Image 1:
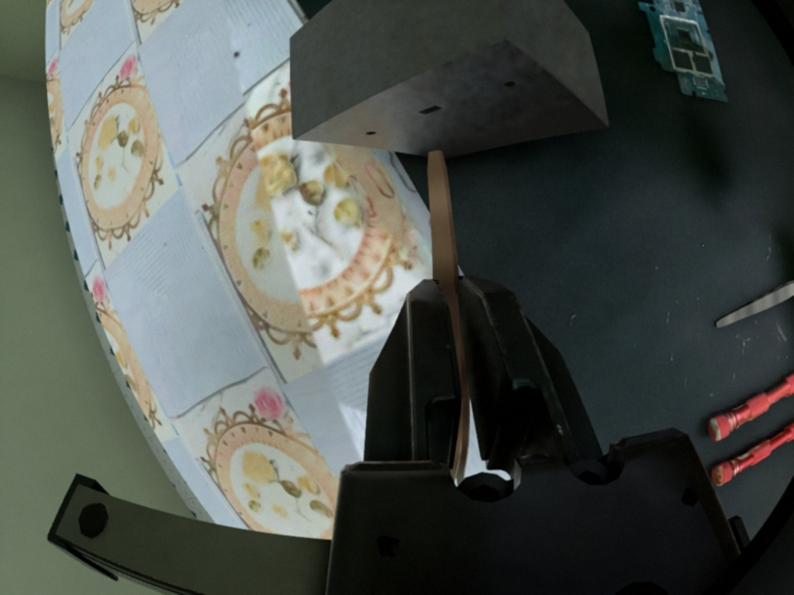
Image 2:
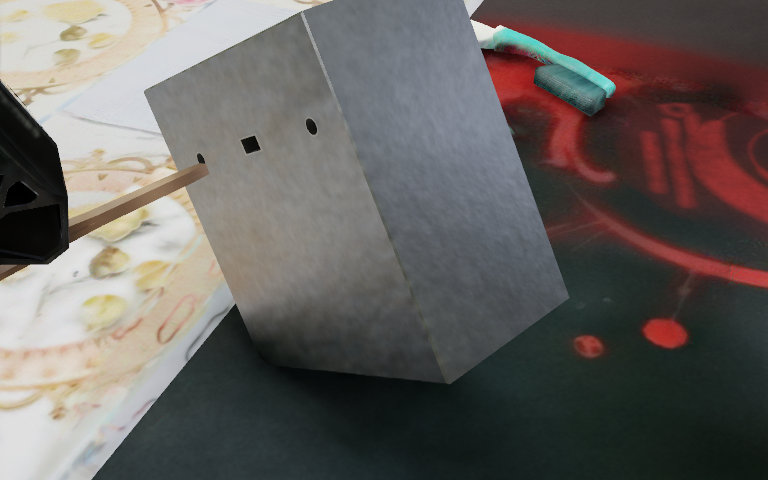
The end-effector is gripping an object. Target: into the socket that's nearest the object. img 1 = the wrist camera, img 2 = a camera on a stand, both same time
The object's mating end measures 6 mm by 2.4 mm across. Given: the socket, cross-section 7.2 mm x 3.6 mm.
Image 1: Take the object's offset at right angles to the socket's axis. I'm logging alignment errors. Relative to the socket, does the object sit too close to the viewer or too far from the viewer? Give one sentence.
It sits too far from the viewer.

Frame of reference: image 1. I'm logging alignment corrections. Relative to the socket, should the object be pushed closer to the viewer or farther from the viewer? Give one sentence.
It should be pushed closer to the viewer.

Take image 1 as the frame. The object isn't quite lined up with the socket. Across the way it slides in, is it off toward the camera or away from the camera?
away
